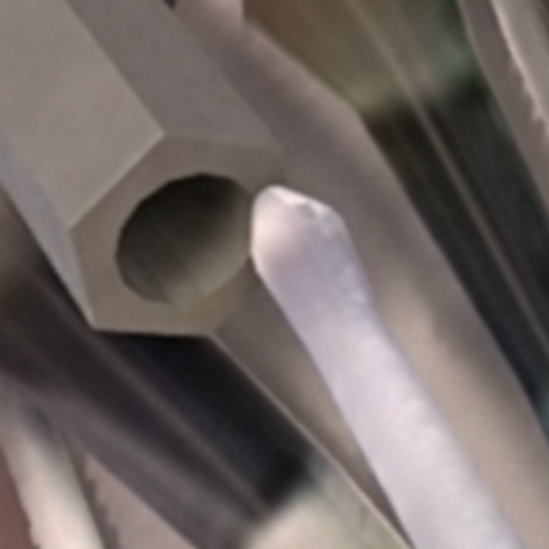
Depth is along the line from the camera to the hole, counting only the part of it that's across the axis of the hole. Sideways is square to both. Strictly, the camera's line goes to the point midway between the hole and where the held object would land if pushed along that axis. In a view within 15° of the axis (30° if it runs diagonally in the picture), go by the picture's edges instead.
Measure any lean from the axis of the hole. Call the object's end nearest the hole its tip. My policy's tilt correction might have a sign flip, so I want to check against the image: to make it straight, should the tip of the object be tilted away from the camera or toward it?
The tip should be tilted toward the camera.
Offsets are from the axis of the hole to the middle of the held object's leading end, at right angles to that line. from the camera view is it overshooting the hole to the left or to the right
to the right
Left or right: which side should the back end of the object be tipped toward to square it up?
Right
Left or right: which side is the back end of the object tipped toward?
Left
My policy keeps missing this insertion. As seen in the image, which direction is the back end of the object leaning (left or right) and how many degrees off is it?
Left, 5 degrees
